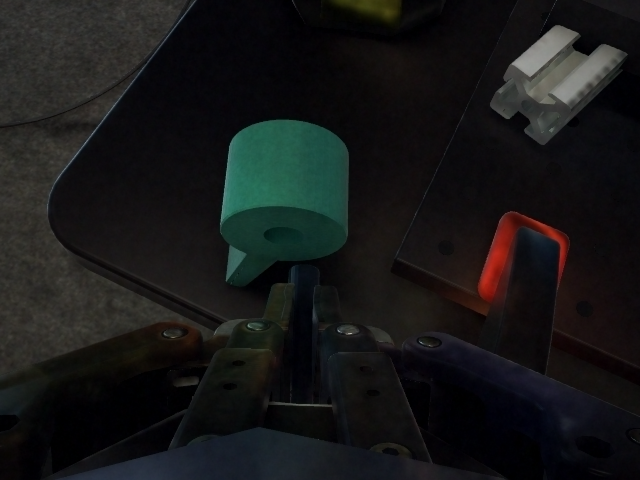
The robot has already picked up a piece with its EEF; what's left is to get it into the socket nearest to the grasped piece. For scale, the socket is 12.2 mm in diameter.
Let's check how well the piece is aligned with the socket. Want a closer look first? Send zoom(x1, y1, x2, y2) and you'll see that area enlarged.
zoom(220, 210, 390, 380)
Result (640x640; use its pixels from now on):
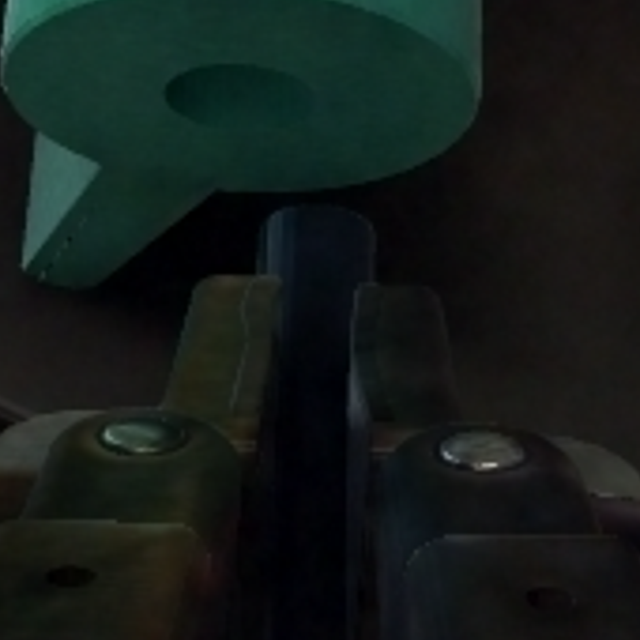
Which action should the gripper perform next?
Tilt the piece's rear end 6° away from the camera, pivoting on its leading end. Move the piece 6.9 mm left and 19.6 mm towards the camera. Then slide it straight in.
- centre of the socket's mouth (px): (240, 98)
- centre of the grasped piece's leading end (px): (317, 229)
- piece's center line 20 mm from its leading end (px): (309, 443)
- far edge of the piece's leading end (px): (314, 256)
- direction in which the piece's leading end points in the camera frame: [0.02, -0.85, 0.52]
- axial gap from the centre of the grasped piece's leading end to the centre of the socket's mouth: 2.8 mm
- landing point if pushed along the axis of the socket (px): (318, 199)
